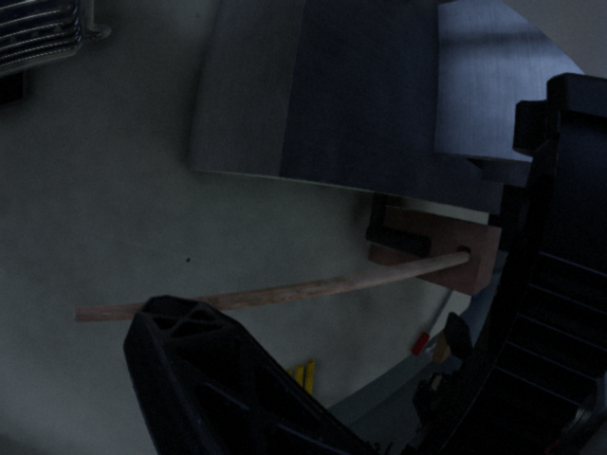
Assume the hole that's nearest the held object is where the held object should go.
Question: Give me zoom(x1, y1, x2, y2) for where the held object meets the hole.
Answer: zoom(410, 210, 510, 310)
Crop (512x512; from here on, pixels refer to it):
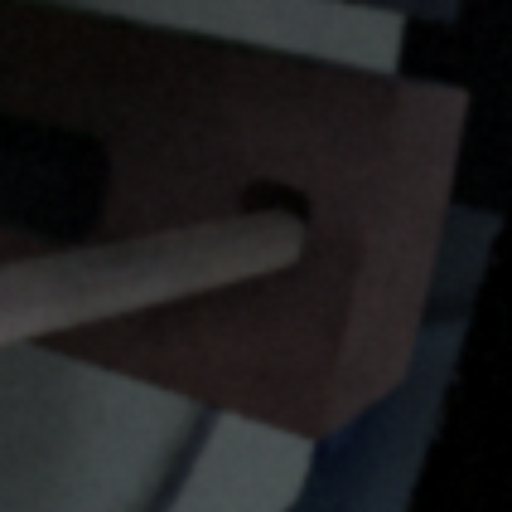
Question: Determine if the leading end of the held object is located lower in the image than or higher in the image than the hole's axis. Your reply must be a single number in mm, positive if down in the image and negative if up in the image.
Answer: 2.9
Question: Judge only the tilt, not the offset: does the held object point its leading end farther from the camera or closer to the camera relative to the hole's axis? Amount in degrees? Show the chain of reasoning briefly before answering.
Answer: If it were straight, the held object would be seen about 18° from end-on
It's seen about 24° from end-on
Its tail end leans 24 - 18 = 6° farther from the camera, so its leading end points closer to the camera
Answer: Closer, 6 degrees
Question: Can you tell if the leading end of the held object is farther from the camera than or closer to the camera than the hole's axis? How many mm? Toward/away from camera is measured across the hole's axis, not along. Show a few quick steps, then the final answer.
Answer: Leading end at (282, 236), hole at (271, 220)
Gap along the axis ≈ 5.1 mm
Pushed straight in, it lands at (291, 234)
Its miss has a component of 17.1 px closer to the camera
Scale that way ≈ 5.7 px/mm
Offset = 17.1 / 5.7 = 3.0 mm
Answer: Closer, 3.0 mm
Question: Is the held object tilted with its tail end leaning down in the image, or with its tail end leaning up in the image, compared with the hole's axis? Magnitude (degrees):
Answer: 0 degrees
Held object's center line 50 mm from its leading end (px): (135, 273)
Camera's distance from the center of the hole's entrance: 24.5 cm
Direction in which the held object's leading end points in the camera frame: [0.82, -0.01, 0.57]
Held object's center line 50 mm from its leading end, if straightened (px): (167, 264)
